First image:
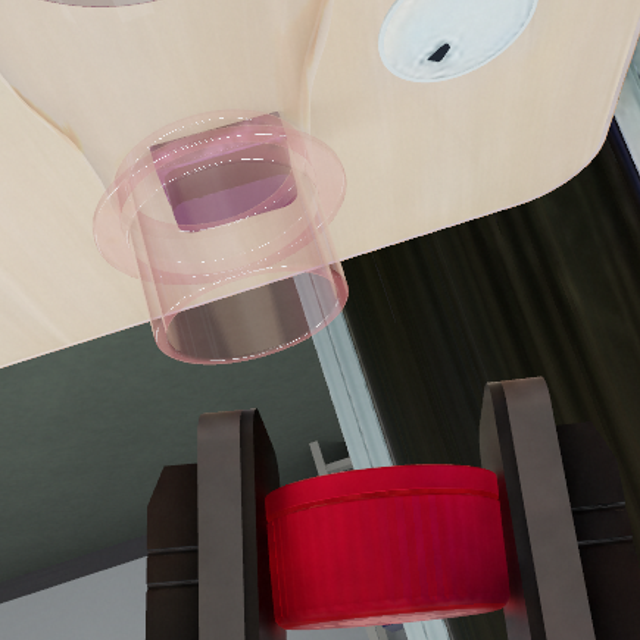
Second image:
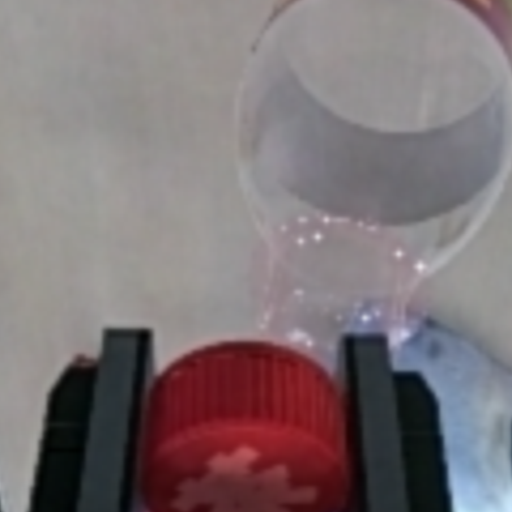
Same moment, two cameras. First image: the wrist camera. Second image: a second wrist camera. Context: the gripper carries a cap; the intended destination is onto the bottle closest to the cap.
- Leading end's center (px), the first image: (380, 490)
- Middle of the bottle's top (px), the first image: (253, 319)
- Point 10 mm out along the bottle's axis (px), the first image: (275, 392)
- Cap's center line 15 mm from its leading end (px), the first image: (392, 610)
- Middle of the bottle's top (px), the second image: (325, 345)
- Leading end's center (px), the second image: (245, 412)
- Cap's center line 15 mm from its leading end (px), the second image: (244, 490)
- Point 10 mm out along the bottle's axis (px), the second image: (315, 388)
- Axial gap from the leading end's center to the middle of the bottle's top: 24.0 mm
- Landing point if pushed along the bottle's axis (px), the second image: (276, 306)
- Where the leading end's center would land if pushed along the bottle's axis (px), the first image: (326, 321)
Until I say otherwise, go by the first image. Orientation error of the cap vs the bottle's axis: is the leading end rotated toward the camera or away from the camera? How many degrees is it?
Toward, 3°
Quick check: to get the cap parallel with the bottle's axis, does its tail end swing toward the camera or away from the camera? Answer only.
Toward
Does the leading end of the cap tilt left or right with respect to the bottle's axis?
Right
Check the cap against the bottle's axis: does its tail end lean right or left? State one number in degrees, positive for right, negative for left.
-12
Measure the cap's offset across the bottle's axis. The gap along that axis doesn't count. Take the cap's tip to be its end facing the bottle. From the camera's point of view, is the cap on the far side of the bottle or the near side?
The far side
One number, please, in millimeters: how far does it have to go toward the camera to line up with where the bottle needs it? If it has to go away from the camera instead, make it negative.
+7.1 mm
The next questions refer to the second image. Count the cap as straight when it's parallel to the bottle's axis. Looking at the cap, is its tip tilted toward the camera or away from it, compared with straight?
away
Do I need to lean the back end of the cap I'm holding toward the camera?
No.
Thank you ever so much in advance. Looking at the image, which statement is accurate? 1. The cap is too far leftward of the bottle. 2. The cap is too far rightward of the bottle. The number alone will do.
1
